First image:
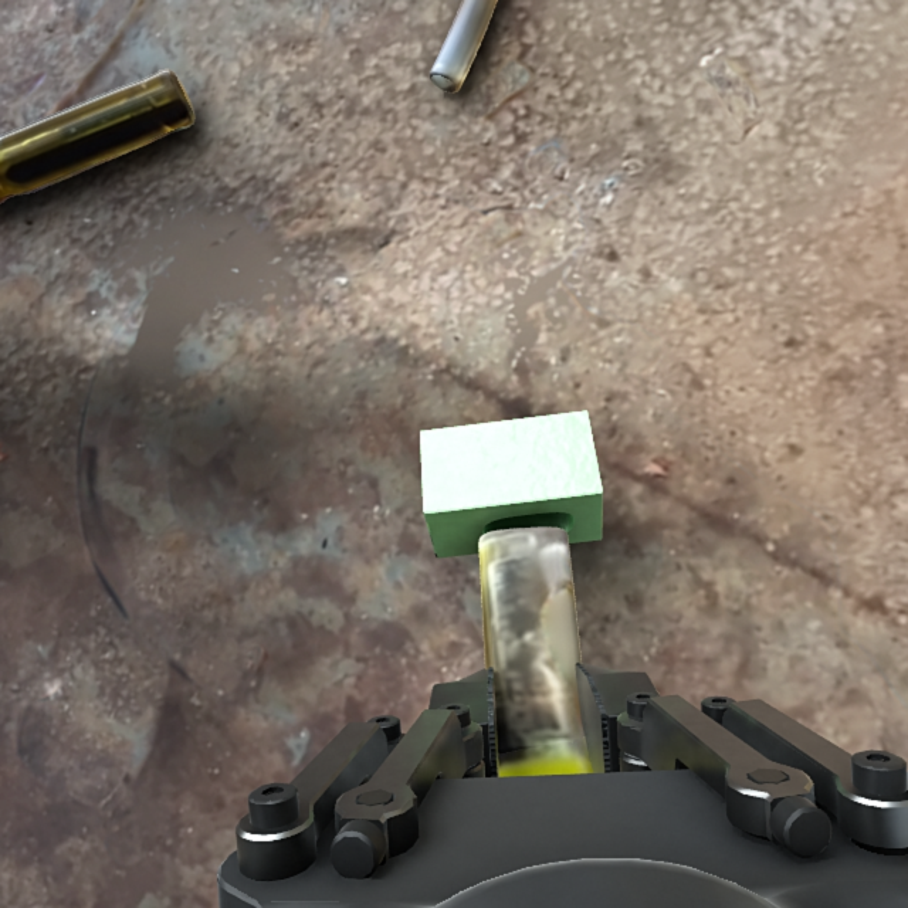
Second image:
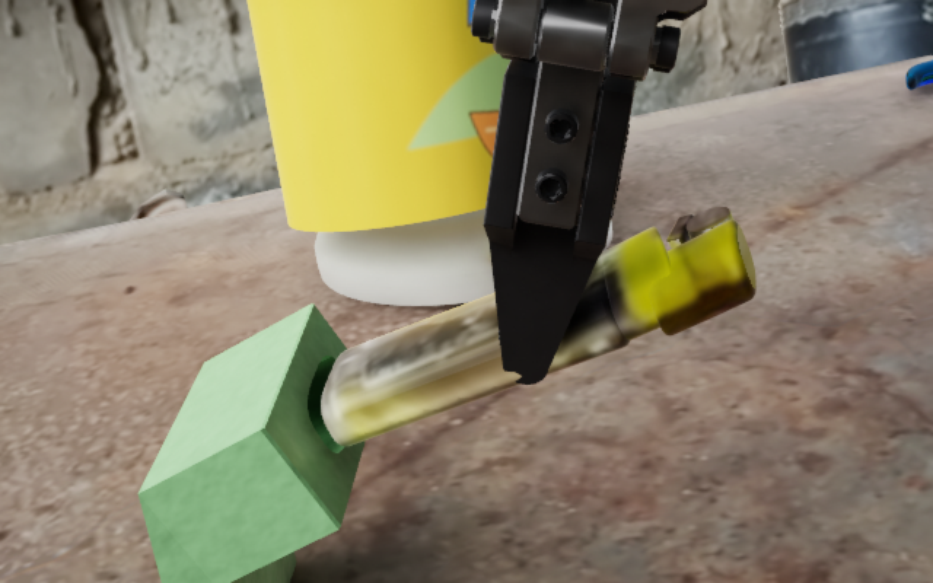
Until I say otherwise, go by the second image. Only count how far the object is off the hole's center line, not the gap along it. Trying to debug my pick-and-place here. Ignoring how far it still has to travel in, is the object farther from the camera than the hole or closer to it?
Closer

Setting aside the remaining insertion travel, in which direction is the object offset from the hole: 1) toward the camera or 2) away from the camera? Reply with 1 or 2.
1

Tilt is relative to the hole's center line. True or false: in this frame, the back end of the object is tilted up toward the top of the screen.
False
